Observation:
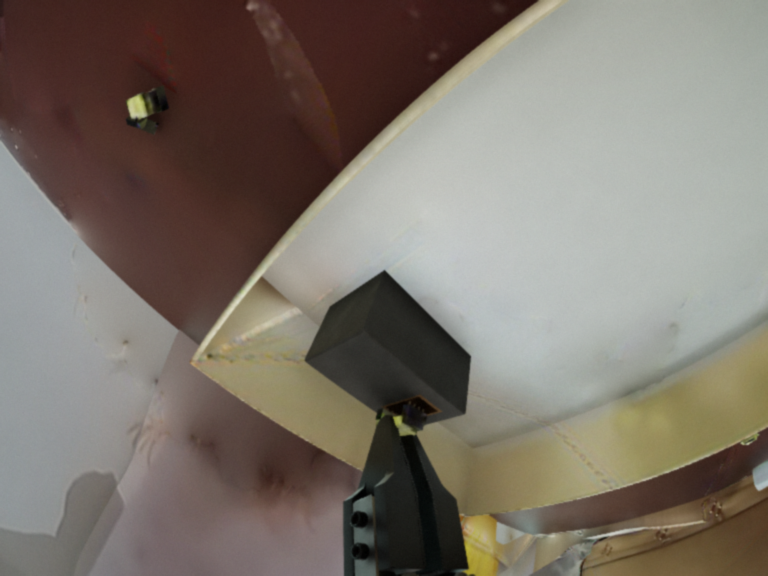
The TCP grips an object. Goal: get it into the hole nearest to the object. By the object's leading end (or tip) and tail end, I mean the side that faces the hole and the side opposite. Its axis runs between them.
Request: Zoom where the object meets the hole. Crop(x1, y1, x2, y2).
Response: crop(330, 360, 450, 480)
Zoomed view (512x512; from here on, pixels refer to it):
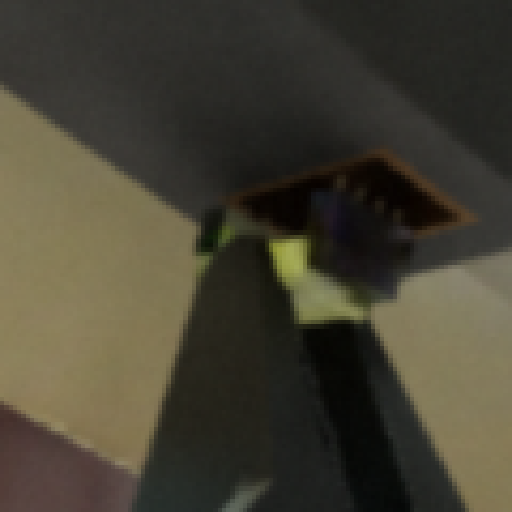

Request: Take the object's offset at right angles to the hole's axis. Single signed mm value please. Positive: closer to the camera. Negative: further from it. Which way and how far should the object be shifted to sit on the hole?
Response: -2.3

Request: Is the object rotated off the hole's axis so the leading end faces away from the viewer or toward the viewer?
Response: toward

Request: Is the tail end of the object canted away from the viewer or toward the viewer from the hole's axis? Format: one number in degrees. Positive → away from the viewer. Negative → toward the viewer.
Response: +7.7

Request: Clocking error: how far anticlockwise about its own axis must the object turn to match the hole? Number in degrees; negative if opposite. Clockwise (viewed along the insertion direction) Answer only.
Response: +2.5

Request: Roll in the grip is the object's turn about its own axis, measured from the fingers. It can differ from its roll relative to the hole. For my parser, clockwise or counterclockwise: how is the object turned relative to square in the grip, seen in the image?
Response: clockwise
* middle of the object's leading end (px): (312, 204)
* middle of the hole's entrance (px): (346, 210)
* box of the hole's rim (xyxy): [235, 156, 461, 257]
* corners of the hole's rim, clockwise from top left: (235, 200), (378, 156), (461, 219), (317, 257)
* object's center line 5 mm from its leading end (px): (301, 254)
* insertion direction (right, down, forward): [0.22, -0.64, 0.73]
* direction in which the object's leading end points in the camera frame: [0.21, -0.74, 0.64]
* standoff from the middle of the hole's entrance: 1.4 mm
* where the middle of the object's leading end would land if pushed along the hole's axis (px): (315, 191)
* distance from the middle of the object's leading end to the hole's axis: 3.9 mm
